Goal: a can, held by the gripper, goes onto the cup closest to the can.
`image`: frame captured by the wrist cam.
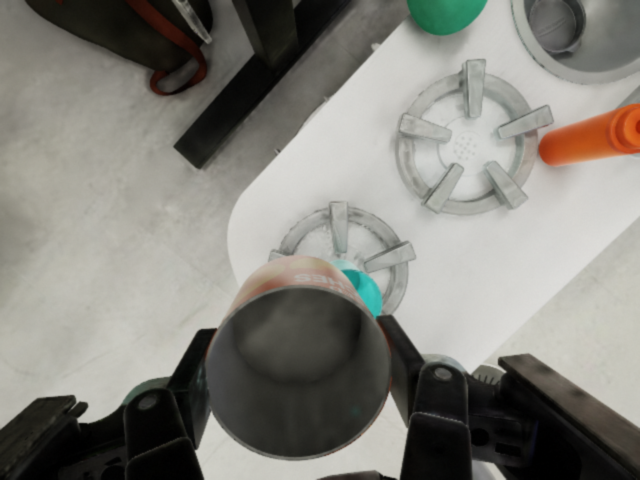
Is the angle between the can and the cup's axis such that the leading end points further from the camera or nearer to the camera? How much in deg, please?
1.4 degrees nearer
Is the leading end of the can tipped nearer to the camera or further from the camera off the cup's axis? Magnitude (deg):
1.4 degrees nearer
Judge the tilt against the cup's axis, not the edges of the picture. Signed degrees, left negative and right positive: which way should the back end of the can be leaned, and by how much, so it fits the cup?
-3.5°
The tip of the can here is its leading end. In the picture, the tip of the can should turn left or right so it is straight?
right
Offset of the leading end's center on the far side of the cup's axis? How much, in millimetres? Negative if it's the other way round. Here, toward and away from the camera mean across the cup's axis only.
-15.8
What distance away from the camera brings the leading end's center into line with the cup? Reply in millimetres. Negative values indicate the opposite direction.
15.8
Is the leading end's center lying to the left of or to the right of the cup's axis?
Left
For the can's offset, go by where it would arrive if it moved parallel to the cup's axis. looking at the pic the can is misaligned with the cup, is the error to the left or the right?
to the left
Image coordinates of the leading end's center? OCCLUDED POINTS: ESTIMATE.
(297, 317)
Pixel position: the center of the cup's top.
(348, 303)
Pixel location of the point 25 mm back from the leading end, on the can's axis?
(298, 338)
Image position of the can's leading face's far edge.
(305, 375)
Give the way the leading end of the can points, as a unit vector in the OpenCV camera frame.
[-0.08, -0.14, 0.99]
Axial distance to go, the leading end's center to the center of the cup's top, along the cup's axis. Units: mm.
59.1 mm
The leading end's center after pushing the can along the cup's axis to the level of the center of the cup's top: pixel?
(302, 286)
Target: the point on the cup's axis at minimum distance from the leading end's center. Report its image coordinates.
(359, 339)
